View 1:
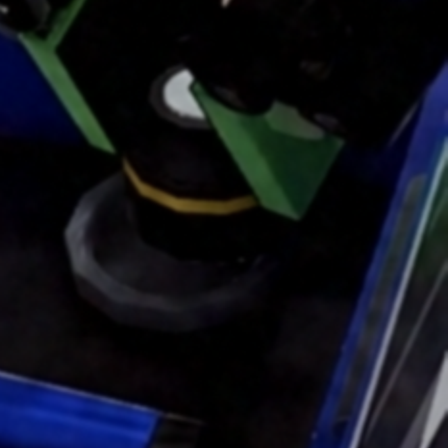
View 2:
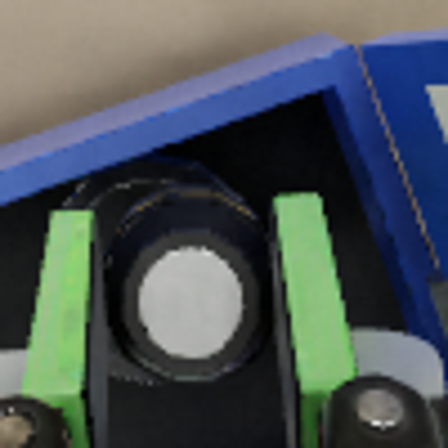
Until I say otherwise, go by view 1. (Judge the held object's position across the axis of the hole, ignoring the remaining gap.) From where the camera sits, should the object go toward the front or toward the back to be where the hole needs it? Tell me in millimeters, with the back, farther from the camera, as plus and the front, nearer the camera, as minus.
+2.8 mm

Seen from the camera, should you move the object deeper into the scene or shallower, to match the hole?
Deeper

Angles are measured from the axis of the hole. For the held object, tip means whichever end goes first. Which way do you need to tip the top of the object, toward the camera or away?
toward

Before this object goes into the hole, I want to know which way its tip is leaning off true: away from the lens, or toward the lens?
Toward the lens

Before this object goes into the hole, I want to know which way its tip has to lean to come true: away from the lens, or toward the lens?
Away from the lens

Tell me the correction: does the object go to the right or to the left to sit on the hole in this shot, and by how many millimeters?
To the left, 6.4 millimeters

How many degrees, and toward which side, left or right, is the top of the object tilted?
4 degrees, right

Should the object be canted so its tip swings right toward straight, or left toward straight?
Right

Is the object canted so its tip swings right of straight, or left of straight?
Left
